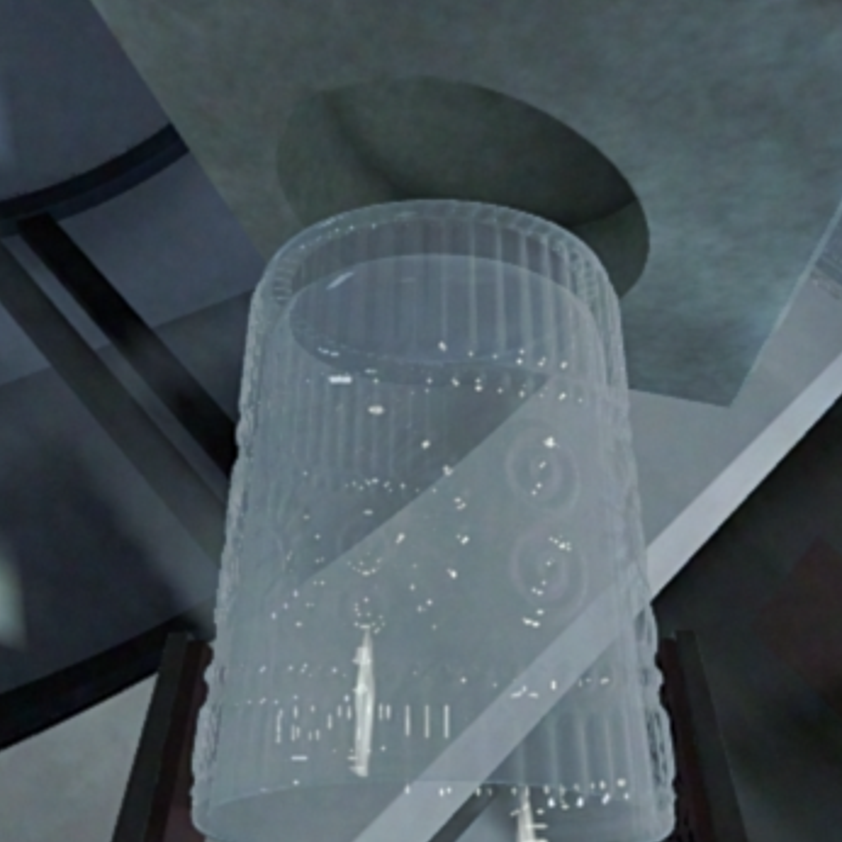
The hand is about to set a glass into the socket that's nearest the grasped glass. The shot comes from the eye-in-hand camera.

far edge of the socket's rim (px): [430, 309]
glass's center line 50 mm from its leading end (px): [432, 542]
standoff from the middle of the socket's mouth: 1.23 cm
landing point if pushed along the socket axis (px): [450, 247]
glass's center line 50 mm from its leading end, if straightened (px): [359, 532]
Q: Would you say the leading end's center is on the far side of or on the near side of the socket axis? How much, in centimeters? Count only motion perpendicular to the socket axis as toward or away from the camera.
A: far side, 0.76 cm
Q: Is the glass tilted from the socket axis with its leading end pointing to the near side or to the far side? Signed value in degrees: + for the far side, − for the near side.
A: +3
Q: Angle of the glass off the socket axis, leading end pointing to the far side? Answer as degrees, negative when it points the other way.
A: +3
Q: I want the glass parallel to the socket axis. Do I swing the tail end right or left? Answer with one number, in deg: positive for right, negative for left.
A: -16
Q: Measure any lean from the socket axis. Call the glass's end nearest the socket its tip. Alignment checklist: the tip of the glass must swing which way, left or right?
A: right
